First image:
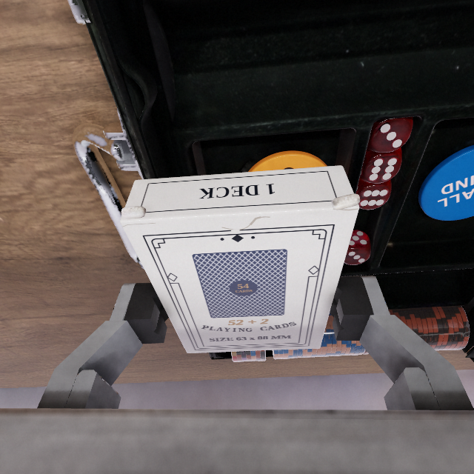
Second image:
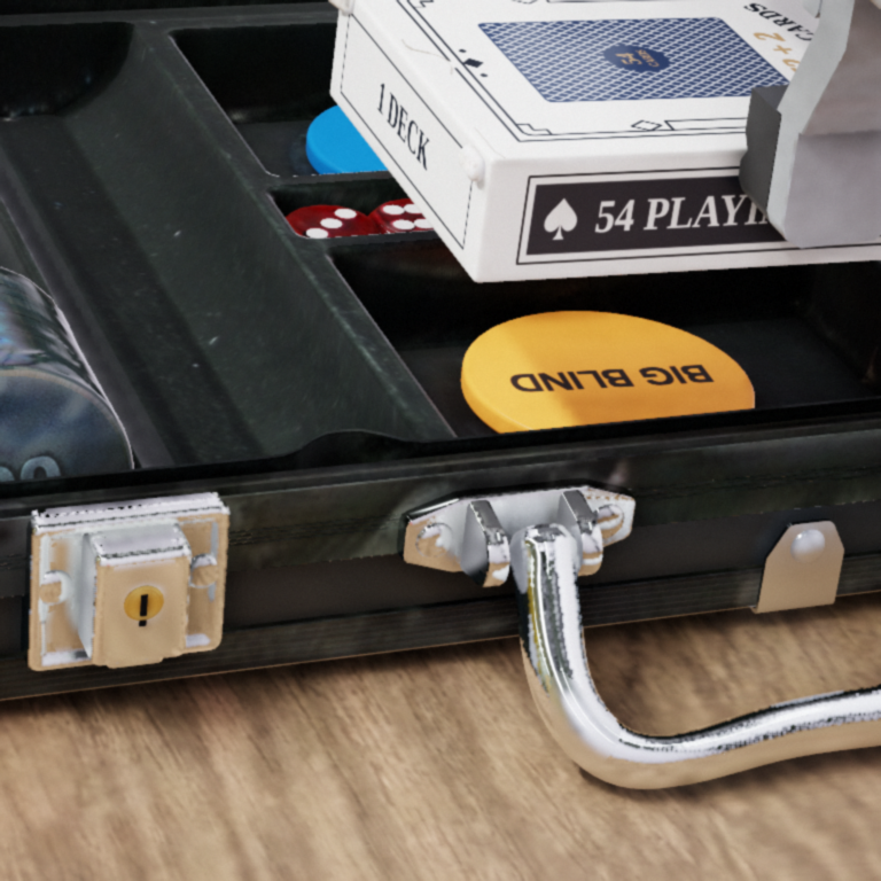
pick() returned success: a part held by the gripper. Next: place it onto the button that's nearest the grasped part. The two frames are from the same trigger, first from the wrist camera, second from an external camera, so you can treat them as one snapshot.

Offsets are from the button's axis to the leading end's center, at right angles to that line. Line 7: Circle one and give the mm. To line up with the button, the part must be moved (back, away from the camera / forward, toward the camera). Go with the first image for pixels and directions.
Back, away from the camera, 7.4 mm
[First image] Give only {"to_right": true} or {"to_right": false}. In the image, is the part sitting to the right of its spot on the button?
{"to_right": false}
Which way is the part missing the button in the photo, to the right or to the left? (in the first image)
It's missing it to the left.
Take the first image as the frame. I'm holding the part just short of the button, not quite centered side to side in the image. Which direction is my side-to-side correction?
Rightward.
